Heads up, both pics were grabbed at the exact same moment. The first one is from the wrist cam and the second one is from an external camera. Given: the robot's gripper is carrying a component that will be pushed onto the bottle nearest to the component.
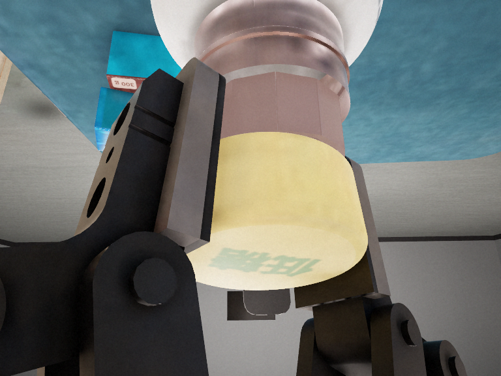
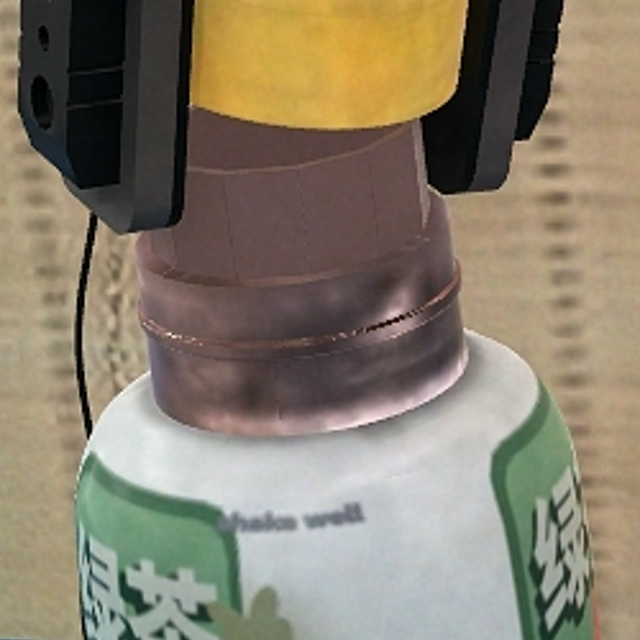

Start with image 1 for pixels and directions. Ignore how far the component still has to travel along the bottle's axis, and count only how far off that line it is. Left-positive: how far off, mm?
2.5 mm

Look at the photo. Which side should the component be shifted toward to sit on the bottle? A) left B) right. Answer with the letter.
B

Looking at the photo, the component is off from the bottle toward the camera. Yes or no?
Yes

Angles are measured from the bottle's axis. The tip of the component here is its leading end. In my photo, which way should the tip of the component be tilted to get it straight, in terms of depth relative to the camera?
Toward the camera

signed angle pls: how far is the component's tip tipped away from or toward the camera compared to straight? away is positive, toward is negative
+14°

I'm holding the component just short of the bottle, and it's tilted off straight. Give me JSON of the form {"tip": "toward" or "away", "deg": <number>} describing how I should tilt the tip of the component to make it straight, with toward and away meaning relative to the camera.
{"tip": "toward", "deg": 14}
